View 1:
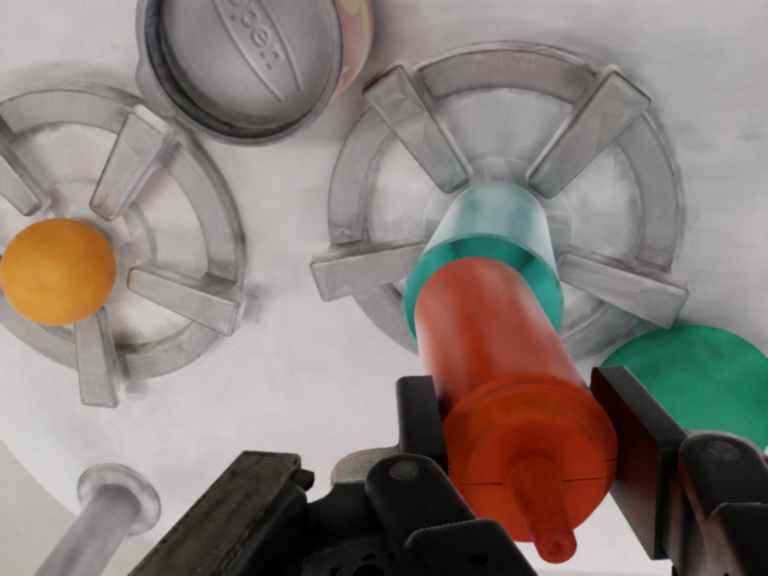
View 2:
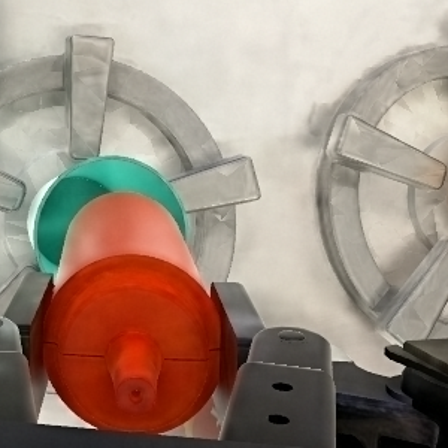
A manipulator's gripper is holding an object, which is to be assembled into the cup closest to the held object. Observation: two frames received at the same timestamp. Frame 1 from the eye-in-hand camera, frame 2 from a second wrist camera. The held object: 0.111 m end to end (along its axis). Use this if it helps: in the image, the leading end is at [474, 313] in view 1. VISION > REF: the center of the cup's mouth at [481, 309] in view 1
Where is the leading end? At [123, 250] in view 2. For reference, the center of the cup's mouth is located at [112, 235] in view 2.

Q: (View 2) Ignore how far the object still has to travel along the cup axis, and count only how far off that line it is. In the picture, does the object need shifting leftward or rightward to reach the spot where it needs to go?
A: It needs shifting leftward.
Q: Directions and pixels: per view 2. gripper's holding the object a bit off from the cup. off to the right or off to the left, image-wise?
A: to the right
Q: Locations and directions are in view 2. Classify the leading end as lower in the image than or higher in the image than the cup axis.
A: Lower
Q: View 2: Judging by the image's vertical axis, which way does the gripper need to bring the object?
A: Up
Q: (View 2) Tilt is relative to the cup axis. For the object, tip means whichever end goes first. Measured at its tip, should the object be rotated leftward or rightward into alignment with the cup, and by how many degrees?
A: Leftward, 12°
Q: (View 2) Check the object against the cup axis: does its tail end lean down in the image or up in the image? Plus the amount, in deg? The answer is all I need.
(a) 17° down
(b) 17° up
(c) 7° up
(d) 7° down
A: d
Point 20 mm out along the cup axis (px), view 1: [476, 341]
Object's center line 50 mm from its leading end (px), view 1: [499, 385]
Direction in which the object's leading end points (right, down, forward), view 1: [-0.01, -0.30, 0.95]
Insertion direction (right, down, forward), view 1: [0.18, -0.42, 0.89]
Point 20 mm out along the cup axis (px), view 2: [127, 240]
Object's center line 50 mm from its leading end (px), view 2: [128, 296]
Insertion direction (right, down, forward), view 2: [-0.13, 0.10, 0.99]
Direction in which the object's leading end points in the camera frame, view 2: [0.07, -0.02, 1.00]
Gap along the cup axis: 10.3 mm
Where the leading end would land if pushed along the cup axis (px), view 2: [116, 247]
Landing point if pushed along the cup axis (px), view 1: [477, 298]
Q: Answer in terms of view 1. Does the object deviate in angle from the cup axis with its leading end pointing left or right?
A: Left
